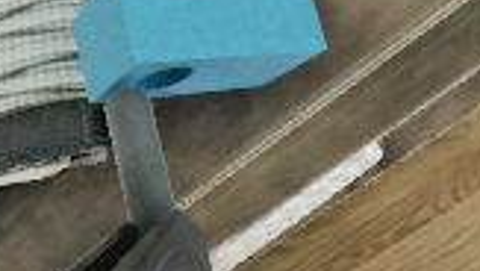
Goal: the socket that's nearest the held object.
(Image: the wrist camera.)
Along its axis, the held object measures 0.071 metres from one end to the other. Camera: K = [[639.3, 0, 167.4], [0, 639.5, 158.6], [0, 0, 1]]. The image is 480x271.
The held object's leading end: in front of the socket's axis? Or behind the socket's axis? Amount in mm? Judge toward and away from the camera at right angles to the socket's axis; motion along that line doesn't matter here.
Hard to tell from this view: somewhere between 10.0 mm in front and 2.0 mm behind. I'd look again from closer, or from another side.

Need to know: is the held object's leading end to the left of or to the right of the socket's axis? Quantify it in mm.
Left, 9.4 mm

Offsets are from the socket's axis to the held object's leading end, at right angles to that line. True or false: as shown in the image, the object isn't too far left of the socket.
False

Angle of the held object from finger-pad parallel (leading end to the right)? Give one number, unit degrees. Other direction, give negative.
1

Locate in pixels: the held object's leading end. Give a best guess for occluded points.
(125, 94)

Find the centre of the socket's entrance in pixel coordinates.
(162, 79)

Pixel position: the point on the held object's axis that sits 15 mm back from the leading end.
(139, 156)

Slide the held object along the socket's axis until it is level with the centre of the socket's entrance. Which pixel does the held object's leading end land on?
(122, 84)

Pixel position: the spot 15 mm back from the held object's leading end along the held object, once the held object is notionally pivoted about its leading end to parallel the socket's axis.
(140, 156)
